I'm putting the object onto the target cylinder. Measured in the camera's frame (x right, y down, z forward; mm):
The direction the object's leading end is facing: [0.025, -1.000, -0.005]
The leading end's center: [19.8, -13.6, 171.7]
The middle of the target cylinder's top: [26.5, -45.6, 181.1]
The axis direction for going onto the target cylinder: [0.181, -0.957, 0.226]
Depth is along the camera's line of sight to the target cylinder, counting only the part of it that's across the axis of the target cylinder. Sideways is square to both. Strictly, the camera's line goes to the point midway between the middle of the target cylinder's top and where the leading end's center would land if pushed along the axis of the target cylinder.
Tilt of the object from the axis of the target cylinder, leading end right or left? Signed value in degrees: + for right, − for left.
-8
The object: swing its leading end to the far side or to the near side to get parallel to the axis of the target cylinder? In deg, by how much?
14° to the far side
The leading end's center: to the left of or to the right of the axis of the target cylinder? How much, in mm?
0 mm
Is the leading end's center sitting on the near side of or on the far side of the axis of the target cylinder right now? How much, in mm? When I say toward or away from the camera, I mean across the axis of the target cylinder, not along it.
2 mm to the near side
